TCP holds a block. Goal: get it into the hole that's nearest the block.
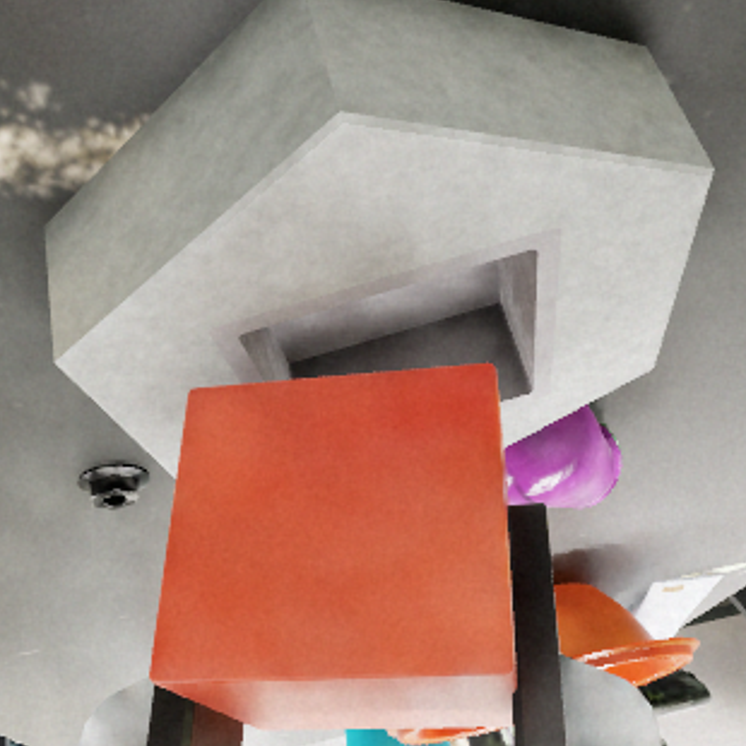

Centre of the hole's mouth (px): (406, 368)
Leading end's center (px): (366, 443)
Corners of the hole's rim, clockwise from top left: (236, 335), (538, 247), (533, 392), (309, 457)
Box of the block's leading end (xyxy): [186, 358, 508, 502]
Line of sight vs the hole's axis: 59°
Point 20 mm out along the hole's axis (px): (434, 464)
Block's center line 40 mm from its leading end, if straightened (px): (425, 672)
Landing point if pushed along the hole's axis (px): (349, 376)
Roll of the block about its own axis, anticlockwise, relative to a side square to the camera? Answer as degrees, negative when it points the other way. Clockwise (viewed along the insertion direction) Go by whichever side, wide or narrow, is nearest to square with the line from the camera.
12
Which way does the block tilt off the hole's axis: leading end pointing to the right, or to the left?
Right
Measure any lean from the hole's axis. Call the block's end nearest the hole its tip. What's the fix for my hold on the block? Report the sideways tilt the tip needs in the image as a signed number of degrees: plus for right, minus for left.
-14°
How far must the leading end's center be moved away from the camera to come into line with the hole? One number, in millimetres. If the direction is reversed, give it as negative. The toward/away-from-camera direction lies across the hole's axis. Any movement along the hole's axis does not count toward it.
3
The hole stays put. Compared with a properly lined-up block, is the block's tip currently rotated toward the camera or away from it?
The tip is rotated 2° away from the camera.
